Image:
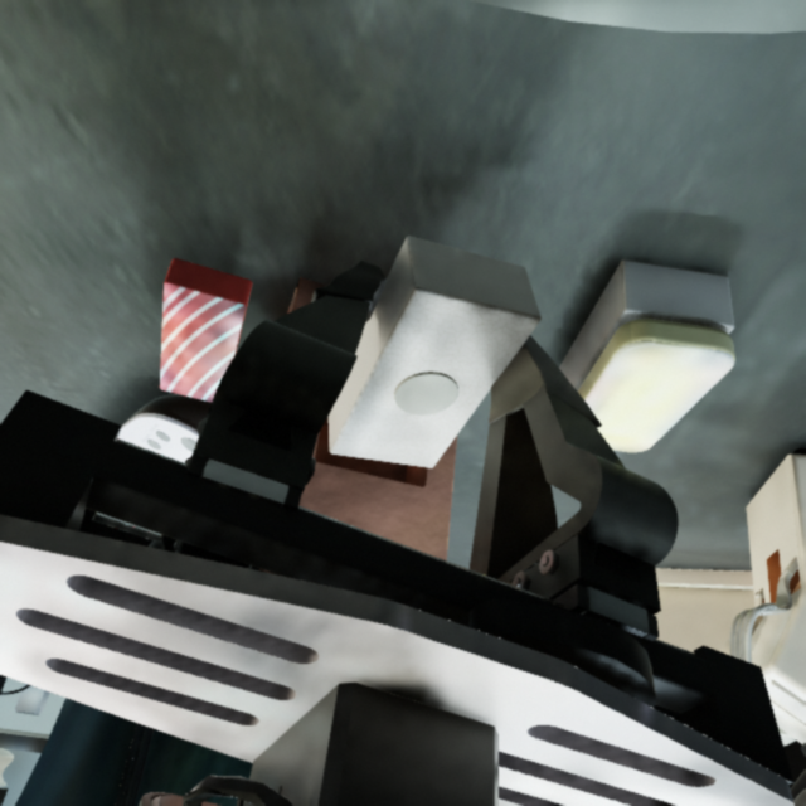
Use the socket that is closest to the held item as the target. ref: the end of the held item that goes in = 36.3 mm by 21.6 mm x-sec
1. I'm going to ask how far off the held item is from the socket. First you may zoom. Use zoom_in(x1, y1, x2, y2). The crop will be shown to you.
zoom_in(190, 180, 580, 570)
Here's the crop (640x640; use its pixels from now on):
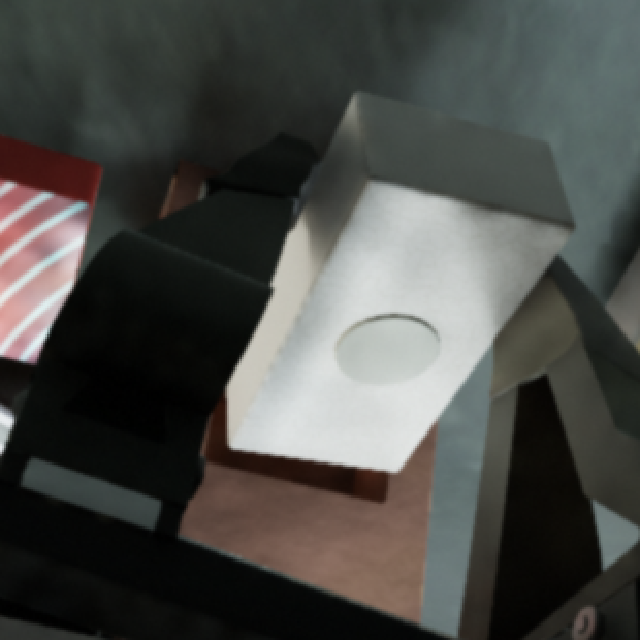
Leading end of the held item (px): [311, 419]
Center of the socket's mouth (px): [304, 428]
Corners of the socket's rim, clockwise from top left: [223, 353], [397, 398], [385, 504], [203, 461]
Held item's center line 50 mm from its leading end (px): [410, 252]
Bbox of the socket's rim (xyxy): [203, 353, 397, 504]
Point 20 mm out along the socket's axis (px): [334, 392]
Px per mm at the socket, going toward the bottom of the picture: 4.4
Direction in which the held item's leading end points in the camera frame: [-0.37, 0.61, 0.70]
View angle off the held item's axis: 42°
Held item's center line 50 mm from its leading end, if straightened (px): [401, 309]
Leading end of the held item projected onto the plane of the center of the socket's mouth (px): [298, 435]

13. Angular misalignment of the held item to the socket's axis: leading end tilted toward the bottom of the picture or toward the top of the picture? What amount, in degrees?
Down, 14°

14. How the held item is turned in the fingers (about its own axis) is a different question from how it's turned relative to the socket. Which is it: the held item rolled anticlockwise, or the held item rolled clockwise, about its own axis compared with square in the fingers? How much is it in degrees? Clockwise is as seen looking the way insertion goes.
Anticlockwise, 13°

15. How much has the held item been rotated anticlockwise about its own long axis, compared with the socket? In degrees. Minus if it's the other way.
+7

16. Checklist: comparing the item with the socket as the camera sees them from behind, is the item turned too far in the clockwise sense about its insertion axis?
No

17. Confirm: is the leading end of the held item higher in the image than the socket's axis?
No

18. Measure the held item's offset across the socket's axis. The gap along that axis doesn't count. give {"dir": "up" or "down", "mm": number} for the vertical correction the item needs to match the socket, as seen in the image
{"dir": "up", "mm": 1.7}
